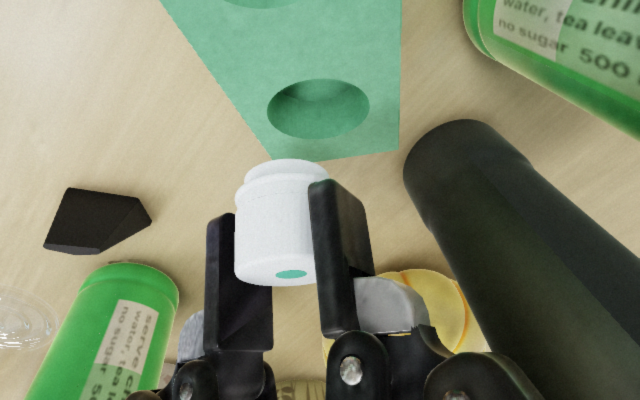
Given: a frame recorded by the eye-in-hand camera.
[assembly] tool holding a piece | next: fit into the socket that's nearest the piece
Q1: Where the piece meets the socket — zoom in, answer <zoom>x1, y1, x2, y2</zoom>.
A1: <zoom>180, 0, 490, 310</zoom>
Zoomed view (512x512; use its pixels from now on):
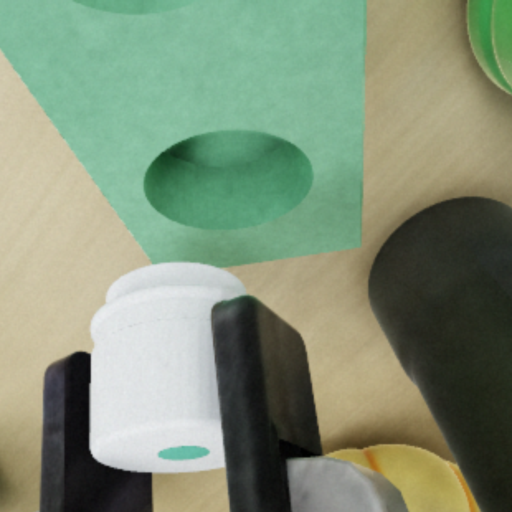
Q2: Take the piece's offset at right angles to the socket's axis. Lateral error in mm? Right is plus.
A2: -11.1 mm
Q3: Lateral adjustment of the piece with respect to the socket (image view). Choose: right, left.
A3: Right
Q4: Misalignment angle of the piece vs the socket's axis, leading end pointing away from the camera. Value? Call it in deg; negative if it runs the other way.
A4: +5.1
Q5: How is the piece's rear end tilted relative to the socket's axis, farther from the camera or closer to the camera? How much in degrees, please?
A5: closer, 5.1 degrees
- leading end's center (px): (177, 299)
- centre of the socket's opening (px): (228, 186)
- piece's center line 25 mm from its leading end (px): (182, 431)
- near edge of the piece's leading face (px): (171, 261)
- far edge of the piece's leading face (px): (181, 329)
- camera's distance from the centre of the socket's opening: 12.3 cm
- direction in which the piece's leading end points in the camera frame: [-0.08, -0.90, 0.44]
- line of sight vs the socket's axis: 55.7 degrees
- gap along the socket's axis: 24.2 mm
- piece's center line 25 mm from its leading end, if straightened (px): (182, 434)
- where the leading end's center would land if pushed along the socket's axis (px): (172, 187)
